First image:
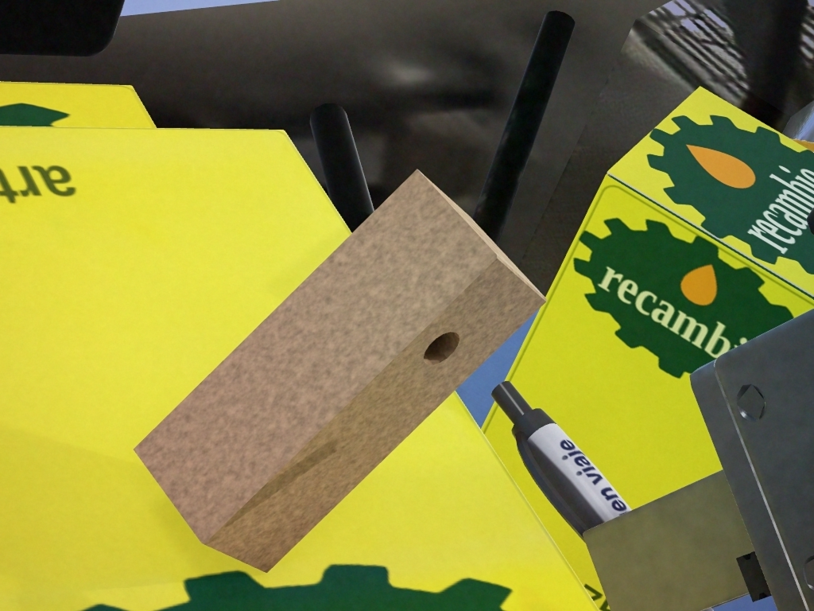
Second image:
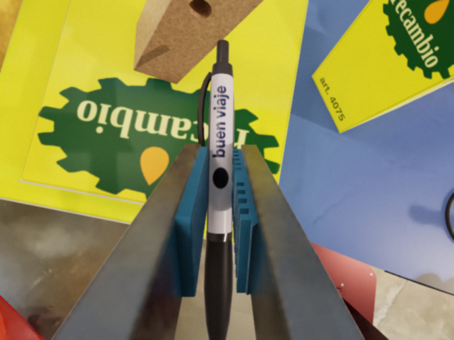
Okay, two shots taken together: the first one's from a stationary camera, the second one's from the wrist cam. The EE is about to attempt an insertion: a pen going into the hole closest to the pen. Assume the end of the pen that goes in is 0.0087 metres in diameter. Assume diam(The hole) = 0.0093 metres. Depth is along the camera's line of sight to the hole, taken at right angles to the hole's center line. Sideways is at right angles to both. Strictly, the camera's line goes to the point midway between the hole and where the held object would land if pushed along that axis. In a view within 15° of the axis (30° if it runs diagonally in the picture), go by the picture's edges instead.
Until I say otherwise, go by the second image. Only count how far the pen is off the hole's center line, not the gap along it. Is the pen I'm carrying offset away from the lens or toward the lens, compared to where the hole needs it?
It's offset away from the lens.
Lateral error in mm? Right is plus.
9.8 mm
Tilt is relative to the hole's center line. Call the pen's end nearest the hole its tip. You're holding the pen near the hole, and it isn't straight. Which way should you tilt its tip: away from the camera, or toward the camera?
away
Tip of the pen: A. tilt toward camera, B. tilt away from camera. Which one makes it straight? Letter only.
B
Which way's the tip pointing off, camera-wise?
Toward the camera.
